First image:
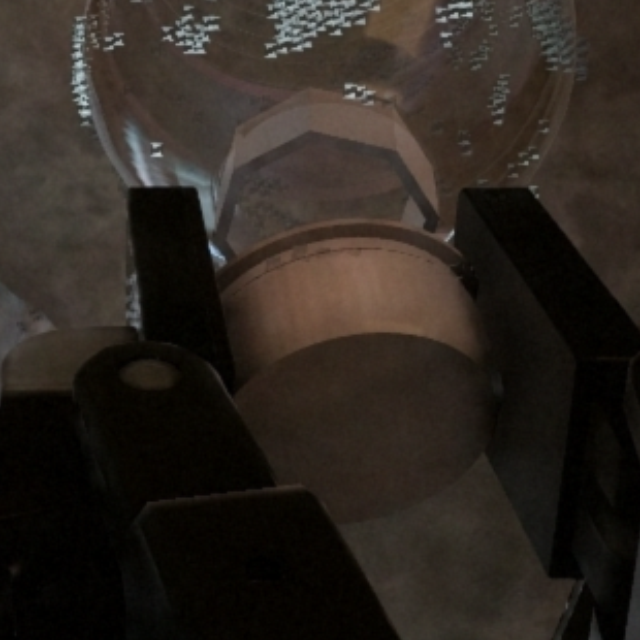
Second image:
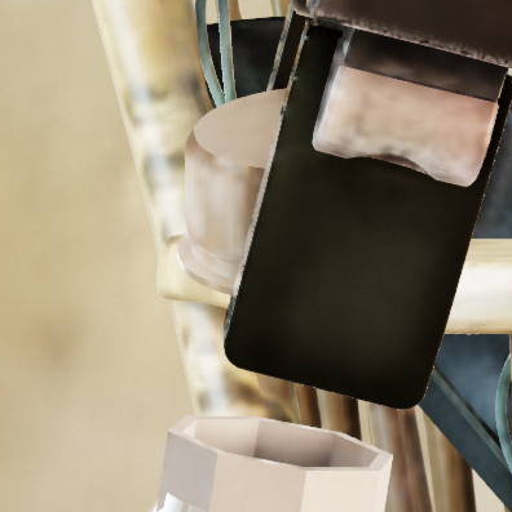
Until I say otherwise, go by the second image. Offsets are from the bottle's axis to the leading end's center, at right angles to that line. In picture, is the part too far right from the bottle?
Yes
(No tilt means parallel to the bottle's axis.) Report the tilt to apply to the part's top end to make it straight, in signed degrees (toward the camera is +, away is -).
-13°
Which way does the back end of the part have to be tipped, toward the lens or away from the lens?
Away from the lens
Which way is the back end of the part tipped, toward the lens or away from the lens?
Toward the lens
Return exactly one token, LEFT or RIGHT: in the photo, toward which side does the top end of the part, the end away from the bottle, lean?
LEFT
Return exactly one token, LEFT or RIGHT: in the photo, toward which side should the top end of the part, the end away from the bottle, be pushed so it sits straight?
RIGHT
